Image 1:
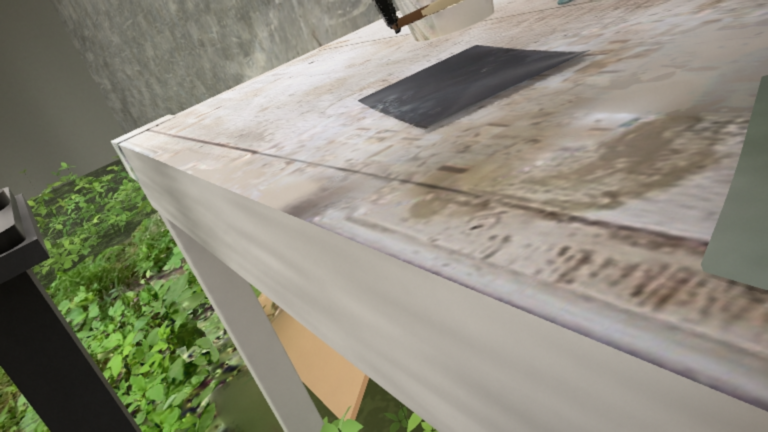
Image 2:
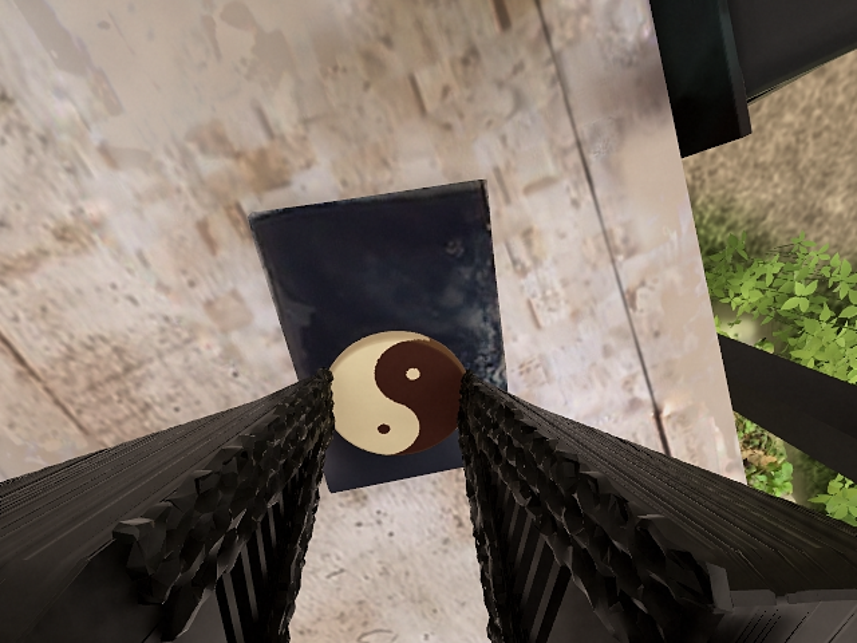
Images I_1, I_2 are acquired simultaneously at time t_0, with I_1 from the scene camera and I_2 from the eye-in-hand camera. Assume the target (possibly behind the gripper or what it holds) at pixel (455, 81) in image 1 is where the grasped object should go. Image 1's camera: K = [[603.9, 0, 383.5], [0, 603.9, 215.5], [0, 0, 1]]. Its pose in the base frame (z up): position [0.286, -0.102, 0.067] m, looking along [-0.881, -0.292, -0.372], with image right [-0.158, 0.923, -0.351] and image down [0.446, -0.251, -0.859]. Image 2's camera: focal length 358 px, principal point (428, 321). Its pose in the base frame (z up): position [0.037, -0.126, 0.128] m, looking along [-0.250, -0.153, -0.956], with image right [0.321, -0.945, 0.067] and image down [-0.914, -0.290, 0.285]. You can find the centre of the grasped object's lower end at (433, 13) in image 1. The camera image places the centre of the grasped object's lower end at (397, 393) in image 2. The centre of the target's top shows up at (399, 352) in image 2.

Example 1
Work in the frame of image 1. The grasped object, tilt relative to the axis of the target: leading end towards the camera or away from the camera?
Towards
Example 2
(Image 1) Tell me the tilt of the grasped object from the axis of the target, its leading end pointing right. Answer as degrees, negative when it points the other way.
2
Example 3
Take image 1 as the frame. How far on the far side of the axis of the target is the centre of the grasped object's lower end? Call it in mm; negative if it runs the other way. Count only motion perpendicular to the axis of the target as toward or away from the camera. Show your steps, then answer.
Image 1: leading end at (433, 13), target at (455, 81)
Image 2: leading end at (397, 393), target at (399, 352)
Let g be the gap along the axis, d the offset away from image 1's camera, and s the offset to the right in image 1
s ≈ 0.0 mm
In image 1 it looks 33.0 mm out along the axis: 0.98 g + 0.22 d = 33.0
In image 2 it looks 11.9 mm out along the axis: 0.37 g + 0.92 d - 0.14 s = 11.9
Solving: g = 33.8 mm, d = -0.7 mm
Final answer: -0.7
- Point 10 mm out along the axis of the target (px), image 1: (449, 61)
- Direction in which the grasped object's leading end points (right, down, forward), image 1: [0.38, 0.89, 0.26]
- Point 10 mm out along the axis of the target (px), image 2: (398, 362)
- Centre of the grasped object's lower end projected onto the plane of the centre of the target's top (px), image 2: (399, 350)
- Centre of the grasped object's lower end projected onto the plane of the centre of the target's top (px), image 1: (456, 81)
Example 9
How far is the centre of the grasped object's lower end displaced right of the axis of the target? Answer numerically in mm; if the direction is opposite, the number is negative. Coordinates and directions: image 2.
0.0
